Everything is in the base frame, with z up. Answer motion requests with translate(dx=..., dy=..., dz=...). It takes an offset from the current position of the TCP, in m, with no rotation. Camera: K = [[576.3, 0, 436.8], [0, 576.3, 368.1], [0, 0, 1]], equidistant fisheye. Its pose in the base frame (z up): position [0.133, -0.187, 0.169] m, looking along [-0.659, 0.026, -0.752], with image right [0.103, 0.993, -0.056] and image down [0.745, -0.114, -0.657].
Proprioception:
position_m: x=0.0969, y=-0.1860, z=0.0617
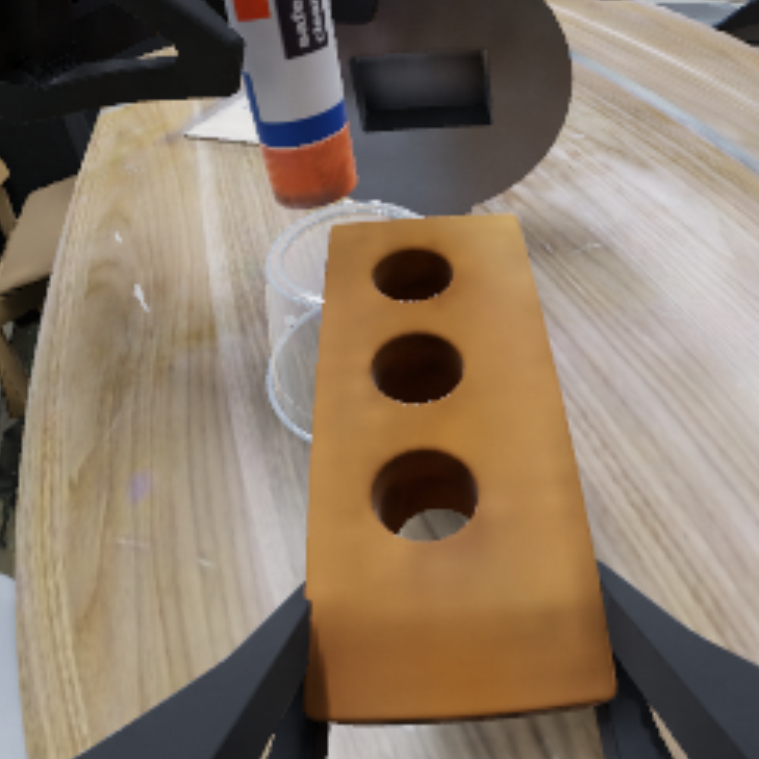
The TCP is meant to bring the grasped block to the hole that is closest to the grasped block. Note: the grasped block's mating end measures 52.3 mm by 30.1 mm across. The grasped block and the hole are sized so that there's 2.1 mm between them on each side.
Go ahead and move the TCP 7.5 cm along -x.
translate(dx=-0.0750, dy=0.0000, dz=0.0000)
